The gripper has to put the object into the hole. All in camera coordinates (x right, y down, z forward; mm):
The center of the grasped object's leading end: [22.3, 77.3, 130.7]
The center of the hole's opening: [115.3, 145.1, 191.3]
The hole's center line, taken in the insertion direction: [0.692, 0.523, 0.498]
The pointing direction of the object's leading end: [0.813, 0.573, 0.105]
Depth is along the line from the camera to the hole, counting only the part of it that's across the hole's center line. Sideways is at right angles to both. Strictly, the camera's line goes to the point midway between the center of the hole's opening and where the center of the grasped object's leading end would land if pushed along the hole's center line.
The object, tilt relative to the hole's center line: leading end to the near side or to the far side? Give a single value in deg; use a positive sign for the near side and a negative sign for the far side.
22
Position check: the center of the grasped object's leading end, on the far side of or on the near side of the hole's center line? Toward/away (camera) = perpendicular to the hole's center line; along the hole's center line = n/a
far side
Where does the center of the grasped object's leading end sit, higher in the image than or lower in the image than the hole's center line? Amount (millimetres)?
0.8 mm higher
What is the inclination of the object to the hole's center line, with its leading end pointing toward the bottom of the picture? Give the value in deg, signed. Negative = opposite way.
10
